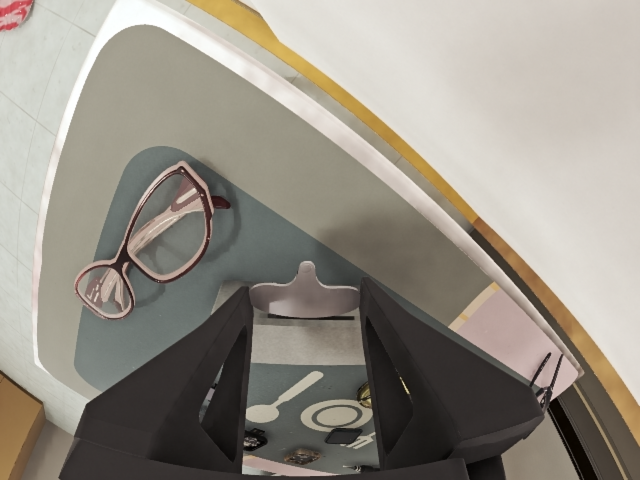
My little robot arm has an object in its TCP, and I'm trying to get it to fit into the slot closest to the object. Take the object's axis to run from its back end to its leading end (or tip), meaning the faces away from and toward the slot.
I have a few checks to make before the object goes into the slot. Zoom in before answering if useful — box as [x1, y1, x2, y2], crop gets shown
[150, 230, 380, 460]
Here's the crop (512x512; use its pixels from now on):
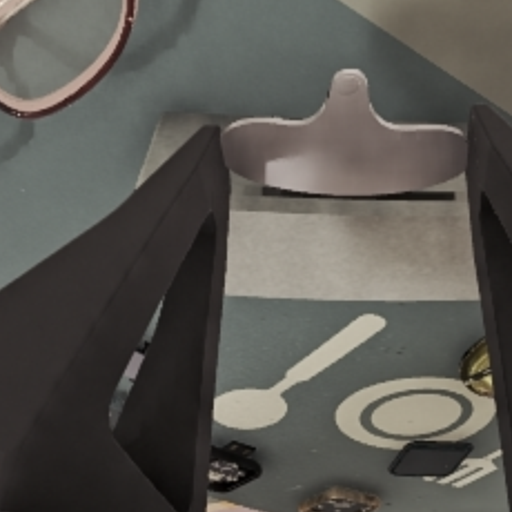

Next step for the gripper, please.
Swing the object's back end 3° further from the camera, pivoting on its leading end. Move the object 4 mm to the right and 25 mm further from the camera. Then guide it straight in.

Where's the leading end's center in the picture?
(341, 193)

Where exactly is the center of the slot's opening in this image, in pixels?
(359, 195)

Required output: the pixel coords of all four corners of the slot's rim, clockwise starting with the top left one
(261, 187), (455, 192), (456, 200), (260, 195)

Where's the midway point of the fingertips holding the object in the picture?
(345, 142)

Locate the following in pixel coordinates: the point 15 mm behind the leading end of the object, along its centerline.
(345, 130)

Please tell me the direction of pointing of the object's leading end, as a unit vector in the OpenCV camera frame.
[-0.09, 0.84, 0.53]

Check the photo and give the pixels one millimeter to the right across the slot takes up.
4.4

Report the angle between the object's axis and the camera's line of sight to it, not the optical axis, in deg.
43

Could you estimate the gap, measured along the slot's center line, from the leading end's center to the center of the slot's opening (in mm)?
24

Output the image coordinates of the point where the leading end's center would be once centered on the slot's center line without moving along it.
(365, 111)

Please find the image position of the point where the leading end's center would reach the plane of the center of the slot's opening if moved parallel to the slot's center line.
(336, 277)

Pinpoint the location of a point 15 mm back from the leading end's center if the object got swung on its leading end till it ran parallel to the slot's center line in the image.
(344, 127)
